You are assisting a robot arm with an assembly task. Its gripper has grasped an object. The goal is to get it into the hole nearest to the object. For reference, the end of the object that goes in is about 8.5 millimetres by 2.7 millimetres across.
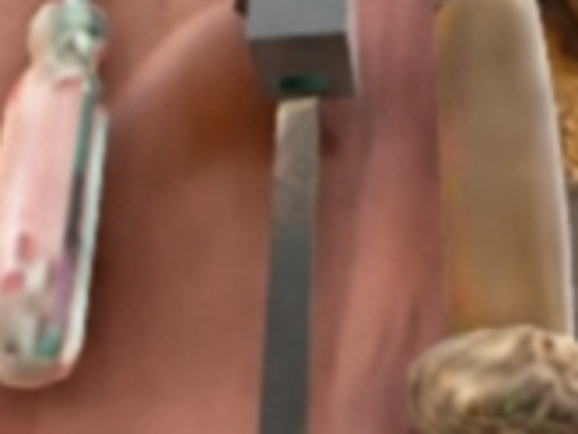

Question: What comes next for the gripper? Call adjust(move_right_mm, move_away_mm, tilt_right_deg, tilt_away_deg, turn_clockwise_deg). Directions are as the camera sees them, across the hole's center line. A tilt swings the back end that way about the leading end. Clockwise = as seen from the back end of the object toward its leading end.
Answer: adjust(0.2, -1.5, 0, -1, 7)
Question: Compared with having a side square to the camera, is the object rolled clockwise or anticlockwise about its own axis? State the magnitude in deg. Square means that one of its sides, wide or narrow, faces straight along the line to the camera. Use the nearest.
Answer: Unclear from this view: somewhere between 8° clockwise and 23° anticlockwise. I'd look again from closer, or from another side.
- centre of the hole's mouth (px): (300, 83)
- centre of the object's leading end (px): (298, 100)
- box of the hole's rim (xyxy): [276, 75, 324, 91]
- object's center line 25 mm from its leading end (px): (295, 180)
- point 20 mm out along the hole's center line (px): (297, 143)
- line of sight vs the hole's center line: 42°
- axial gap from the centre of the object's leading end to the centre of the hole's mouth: 4.3 mm
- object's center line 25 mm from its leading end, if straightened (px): (295, 179)
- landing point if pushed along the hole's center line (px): (299, 87)
